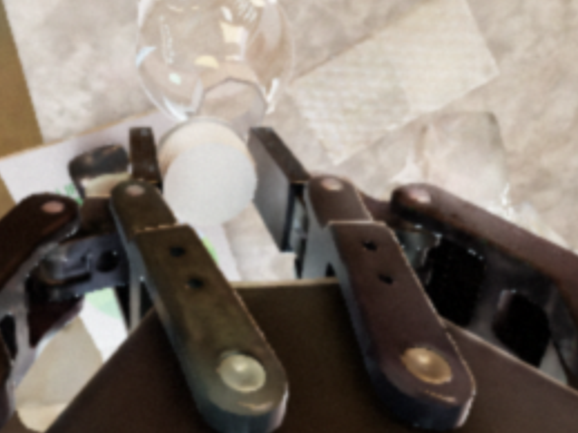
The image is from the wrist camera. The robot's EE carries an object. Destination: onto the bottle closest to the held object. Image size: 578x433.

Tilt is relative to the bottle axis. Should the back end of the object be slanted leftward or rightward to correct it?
It should be slanted leftward.

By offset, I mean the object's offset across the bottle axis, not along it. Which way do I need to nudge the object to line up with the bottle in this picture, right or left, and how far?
Right, 13.6 mm

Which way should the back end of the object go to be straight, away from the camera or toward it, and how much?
Away from the camera, 6 degrees.

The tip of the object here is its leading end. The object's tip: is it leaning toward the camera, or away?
away

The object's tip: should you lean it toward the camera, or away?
toward

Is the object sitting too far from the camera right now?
Yes
